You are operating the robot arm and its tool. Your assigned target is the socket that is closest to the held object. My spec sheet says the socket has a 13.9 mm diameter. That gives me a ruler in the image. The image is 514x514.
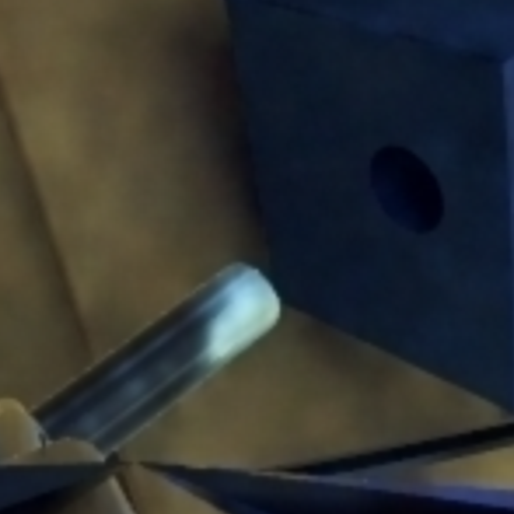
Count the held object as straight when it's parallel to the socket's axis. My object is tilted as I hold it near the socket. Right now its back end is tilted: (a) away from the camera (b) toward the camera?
b

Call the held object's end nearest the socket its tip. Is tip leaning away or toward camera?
away

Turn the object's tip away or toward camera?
toward

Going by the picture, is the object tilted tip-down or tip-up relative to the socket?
tip-up

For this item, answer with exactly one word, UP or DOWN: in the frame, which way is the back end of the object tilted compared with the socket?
DOWN

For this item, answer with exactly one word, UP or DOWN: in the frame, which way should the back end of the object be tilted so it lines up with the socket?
UP

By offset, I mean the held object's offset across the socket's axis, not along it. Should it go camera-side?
Yes.

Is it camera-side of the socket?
No.
